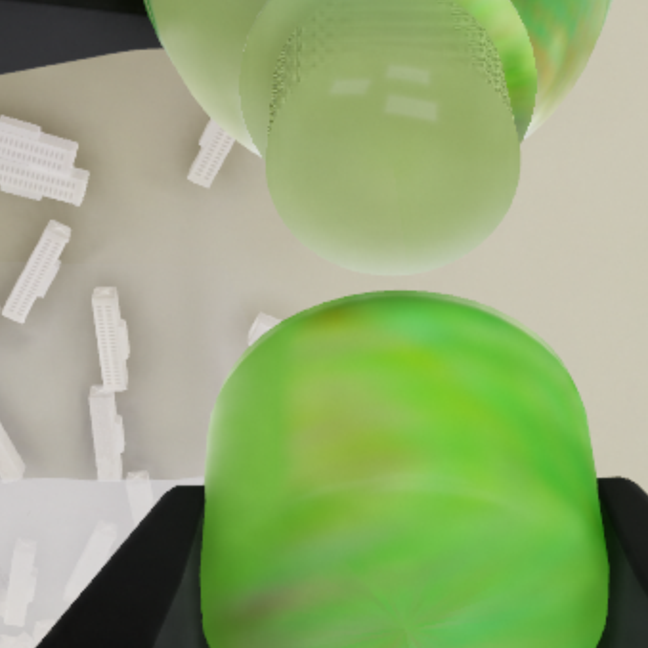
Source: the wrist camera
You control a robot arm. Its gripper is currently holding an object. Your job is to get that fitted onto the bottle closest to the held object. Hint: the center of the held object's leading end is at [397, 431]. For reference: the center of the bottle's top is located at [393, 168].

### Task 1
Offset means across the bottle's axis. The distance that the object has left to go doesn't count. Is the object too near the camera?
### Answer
No

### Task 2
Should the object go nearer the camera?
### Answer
Yes

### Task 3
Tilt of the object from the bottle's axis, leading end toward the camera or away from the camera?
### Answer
toward

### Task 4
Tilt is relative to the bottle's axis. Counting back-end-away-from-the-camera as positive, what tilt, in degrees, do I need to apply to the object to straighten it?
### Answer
-7.0 degrees
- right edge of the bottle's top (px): [522, 162]
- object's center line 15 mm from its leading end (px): [403, 580]
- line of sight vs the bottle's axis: 28.2°
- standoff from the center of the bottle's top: 3.0 cm
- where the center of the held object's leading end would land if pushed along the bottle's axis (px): [390, 241]
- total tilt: 7.0°
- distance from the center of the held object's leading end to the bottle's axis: 0.8 cm
